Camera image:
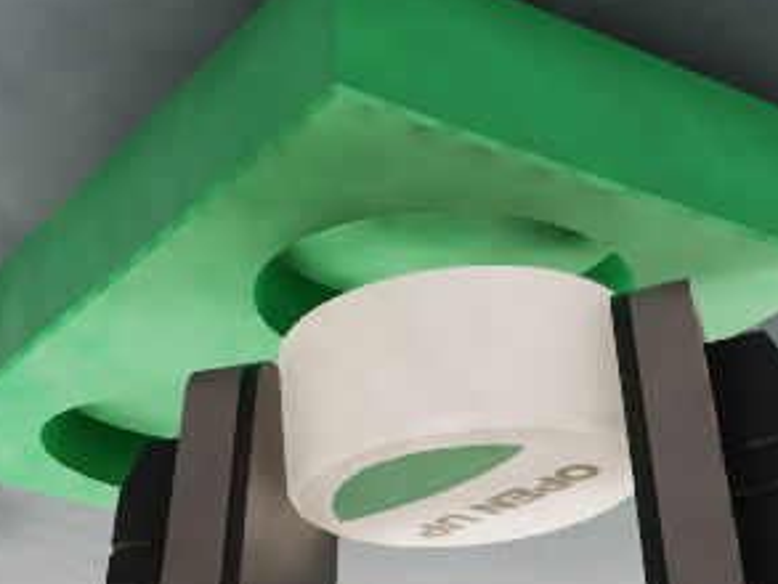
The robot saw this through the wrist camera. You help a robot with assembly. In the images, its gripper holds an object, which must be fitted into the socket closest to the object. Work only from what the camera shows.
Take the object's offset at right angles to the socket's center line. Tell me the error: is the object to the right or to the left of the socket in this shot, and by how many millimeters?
To the right, 1 millimeter
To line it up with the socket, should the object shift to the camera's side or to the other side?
the other side
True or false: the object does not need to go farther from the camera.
False
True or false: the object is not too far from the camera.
True
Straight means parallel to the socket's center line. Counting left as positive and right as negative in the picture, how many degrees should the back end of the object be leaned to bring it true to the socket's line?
5°
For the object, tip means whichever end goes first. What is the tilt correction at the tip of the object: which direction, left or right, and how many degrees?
Right, 5°
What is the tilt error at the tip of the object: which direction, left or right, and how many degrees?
Left, 5°
